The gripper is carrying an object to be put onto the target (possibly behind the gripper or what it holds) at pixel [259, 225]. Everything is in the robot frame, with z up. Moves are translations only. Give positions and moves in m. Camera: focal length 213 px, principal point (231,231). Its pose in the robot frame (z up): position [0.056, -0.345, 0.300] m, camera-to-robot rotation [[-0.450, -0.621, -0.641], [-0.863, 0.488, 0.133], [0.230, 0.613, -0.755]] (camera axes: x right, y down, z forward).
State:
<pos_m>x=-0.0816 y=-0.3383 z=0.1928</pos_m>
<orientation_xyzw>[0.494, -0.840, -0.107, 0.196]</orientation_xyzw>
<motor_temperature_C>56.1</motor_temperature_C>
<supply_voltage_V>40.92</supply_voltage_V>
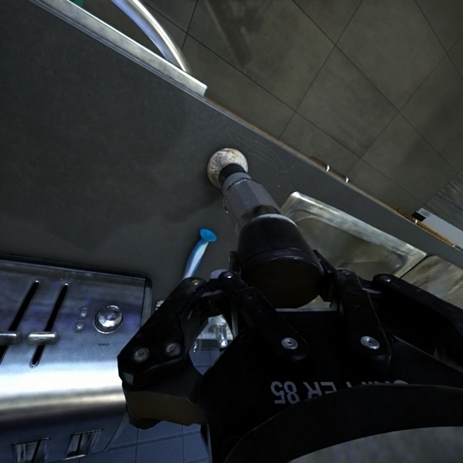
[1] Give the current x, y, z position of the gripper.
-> x=-0.0816 y=-0.3383 z=0.1928

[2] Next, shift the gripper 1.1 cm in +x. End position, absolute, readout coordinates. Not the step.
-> x=-0.0706 y=-0.3383 z=0.1928
